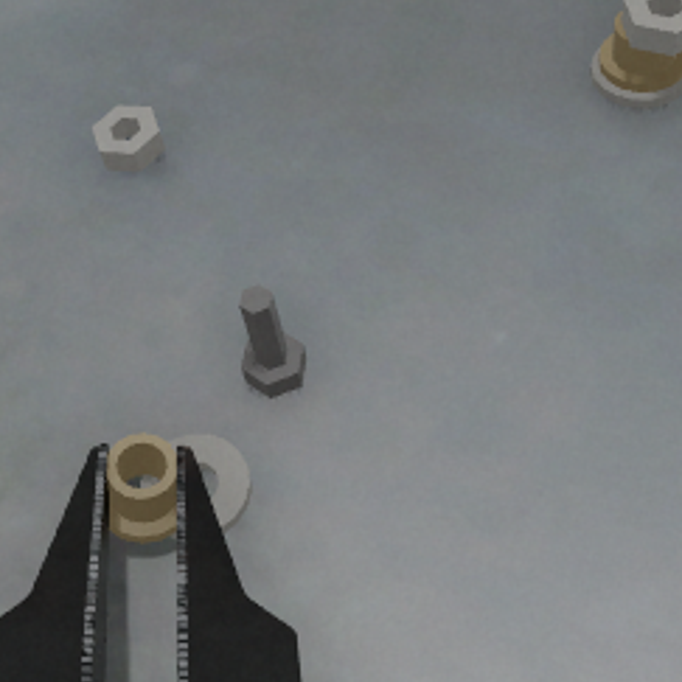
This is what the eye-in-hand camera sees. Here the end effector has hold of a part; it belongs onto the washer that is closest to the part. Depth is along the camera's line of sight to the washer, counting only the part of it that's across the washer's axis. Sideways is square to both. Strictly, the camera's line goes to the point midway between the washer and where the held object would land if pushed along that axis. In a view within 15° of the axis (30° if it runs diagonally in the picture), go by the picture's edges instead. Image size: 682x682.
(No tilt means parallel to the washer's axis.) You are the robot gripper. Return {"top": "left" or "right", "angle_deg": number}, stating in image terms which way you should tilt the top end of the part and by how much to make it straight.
{"top": "left", "angle_deg": 11}
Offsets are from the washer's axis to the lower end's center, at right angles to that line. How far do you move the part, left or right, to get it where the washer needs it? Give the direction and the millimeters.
7.1 mm right
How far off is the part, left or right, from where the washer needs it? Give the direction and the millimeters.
7.1 mm left
